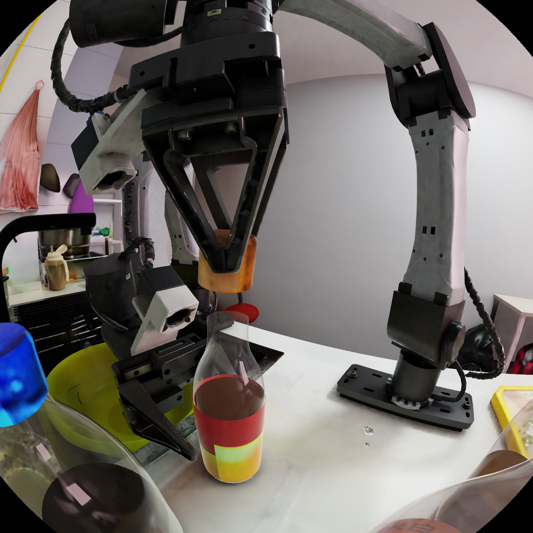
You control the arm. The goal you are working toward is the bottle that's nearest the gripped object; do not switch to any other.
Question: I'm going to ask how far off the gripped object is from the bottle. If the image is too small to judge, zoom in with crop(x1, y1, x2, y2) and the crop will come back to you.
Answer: crop(130, 220, 270, 360)
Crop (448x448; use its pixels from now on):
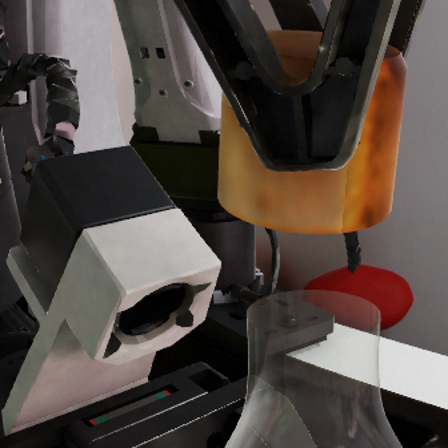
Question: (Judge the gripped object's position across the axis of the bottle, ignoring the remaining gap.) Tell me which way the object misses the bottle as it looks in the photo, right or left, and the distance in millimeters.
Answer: Left, 1.8 millimeters
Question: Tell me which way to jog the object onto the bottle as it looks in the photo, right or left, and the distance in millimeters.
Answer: Right, 1.8 millimeters
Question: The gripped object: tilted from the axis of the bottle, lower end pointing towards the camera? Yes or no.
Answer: no
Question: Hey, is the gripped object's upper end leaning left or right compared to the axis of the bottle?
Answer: right
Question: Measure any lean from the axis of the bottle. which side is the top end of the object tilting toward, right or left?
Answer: right
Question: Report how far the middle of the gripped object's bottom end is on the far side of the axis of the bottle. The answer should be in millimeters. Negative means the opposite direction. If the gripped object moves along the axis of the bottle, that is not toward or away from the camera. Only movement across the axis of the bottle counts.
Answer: -1.7
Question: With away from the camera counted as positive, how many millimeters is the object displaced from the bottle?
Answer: -1.7 mm
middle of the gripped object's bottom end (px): (304, 198)
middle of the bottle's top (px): (313, 313)
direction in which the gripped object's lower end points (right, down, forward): [-0.13, 0.95, 0.28]
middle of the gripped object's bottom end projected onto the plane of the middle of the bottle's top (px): (304, 316)
